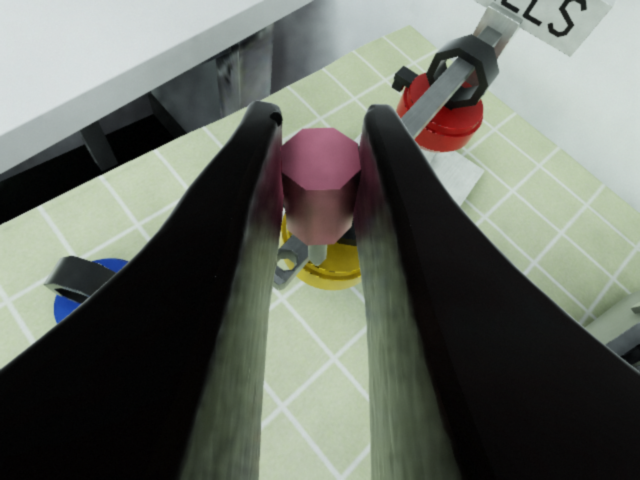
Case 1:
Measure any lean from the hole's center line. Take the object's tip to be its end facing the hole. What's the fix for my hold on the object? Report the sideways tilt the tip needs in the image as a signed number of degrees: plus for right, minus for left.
-8°
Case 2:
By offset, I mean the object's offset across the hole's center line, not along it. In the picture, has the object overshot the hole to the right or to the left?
It has overshot to the right.
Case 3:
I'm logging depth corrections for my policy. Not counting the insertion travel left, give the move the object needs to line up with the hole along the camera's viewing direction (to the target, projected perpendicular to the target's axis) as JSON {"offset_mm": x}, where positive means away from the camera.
{"offset_mm": 2.7}
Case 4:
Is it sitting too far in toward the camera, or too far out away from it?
Too far in toward the camera
